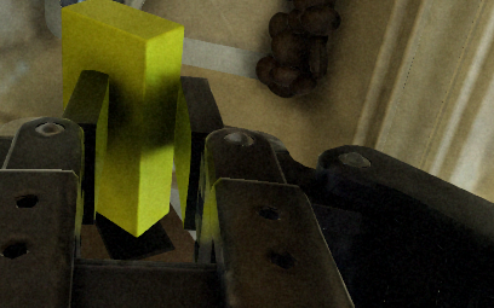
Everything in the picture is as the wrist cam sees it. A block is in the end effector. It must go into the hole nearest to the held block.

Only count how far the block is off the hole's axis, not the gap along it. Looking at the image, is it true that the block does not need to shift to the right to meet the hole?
No
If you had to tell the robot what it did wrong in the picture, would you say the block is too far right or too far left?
I'd say it's too far left.
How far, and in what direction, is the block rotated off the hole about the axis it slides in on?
28 degrees counterclockwise
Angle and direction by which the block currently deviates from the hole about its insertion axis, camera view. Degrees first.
28° counterclockwise
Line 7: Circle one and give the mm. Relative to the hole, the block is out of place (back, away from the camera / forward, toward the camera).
Forward, toward the camera, 14 mm
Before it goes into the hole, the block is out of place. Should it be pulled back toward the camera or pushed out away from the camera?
Pushed out
